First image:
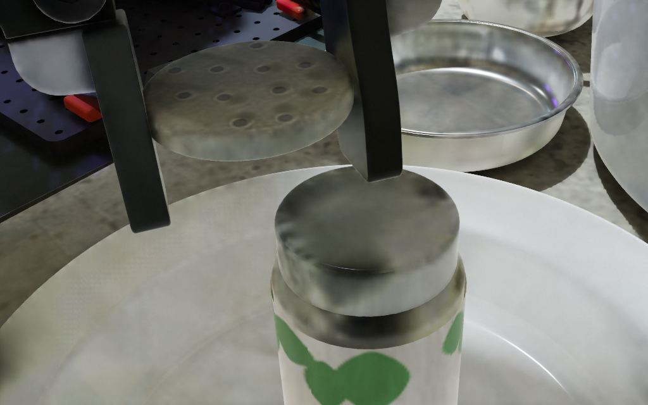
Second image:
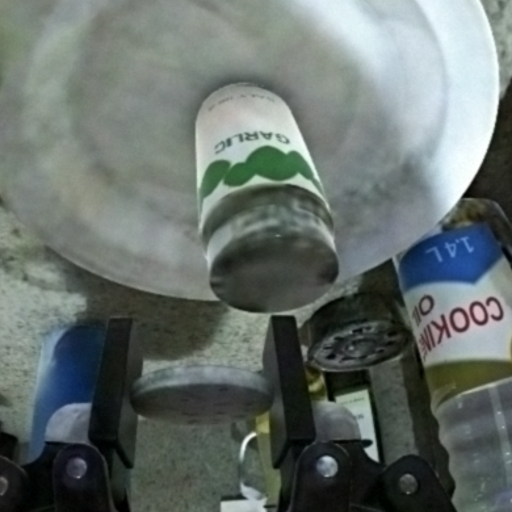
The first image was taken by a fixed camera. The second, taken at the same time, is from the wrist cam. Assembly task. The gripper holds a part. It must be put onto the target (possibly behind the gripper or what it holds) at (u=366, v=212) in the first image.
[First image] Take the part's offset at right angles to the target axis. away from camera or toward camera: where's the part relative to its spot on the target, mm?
toward camera, 9 mm
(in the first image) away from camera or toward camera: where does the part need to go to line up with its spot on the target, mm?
away from camera, 9 mm
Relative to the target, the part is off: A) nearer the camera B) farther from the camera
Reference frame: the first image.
A
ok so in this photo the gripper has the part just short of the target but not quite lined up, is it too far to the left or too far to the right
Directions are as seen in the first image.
too far to the left
